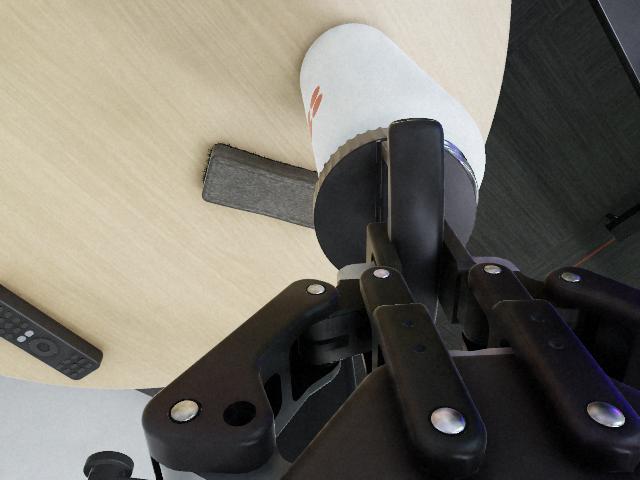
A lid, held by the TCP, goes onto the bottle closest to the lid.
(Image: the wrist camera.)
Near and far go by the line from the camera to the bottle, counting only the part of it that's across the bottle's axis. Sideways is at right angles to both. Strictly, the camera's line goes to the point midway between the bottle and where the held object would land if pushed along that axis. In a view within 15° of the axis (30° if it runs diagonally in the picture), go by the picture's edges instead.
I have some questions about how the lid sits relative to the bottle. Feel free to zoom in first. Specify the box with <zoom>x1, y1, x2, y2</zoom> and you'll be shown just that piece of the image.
<zoom>220, 70, 520, 370</zoom>
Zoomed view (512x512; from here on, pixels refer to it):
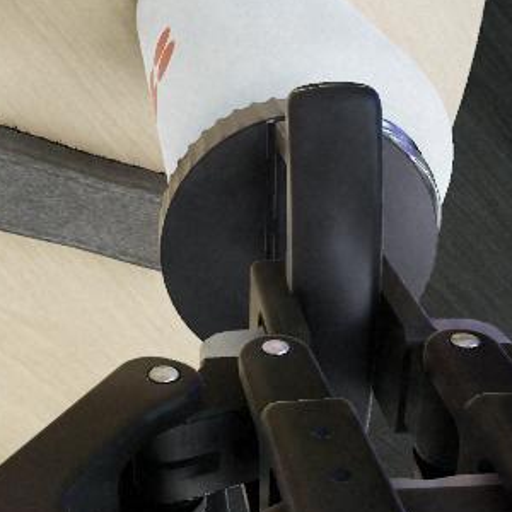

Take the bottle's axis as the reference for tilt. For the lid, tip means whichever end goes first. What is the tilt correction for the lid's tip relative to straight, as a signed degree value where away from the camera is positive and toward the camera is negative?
-10.3°

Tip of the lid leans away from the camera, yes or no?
Yes

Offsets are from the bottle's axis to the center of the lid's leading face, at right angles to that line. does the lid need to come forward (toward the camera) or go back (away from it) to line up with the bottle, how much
back, 16.0 mm

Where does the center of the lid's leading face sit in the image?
(286, 223)

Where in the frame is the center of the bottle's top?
(343, 233)

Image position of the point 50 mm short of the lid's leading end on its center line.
(320, 305)

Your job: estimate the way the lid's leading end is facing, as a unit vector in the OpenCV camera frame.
[-0.01, -0.42, 0.91]

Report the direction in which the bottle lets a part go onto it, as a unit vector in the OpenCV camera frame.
[-0.09, -0.56, 0.82]

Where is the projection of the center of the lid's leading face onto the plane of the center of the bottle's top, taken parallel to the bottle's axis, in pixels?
(281, 211)
